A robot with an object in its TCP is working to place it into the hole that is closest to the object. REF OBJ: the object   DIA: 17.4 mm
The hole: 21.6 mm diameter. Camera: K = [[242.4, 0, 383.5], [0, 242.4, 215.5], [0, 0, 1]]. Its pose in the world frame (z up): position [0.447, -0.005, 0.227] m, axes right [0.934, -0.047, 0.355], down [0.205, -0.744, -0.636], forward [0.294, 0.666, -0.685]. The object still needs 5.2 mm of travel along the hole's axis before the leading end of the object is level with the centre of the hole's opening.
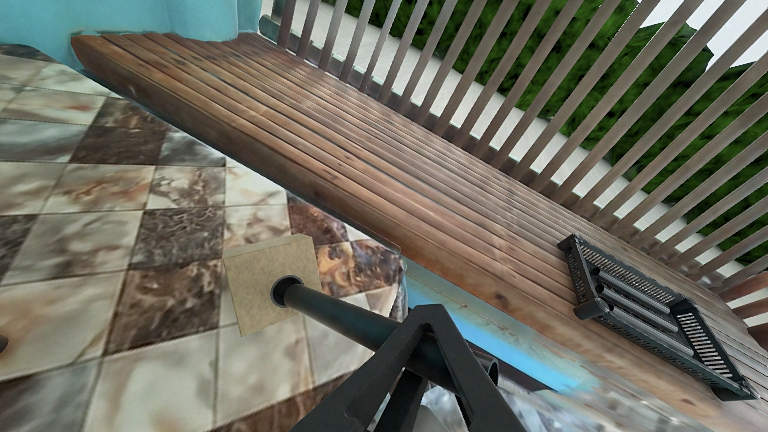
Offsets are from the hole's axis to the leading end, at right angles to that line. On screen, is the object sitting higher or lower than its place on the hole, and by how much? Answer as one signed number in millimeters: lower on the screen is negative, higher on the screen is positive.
-2.4 mm

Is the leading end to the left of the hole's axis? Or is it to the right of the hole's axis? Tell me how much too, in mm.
right, 3.7 mm

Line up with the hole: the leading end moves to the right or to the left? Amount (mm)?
left, 3.7 mm

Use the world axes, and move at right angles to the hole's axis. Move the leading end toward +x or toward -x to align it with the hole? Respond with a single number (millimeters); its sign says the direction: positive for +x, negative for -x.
-4.0

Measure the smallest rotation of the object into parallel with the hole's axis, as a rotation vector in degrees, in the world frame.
[3, -12, -11]

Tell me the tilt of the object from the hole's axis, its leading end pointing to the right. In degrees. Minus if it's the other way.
-16.2
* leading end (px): [294, 295]
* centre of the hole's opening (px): [288, 291]
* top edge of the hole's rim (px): [287, 277]
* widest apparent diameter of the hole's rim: 32 px
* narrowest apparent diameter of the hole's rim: 27 px
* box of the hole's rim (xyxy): [272, 277, 302, 305]
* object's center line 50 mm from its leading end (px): [336, 314]
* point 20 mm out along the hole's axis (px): [294, 299]
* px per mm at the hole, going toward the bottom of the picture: 1.3
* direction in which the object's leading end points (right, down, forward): [-0.76, -0.02, 0.65]
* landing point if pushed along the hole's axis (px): [293, 293]
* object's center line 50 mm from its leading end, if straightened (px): [315, 320]
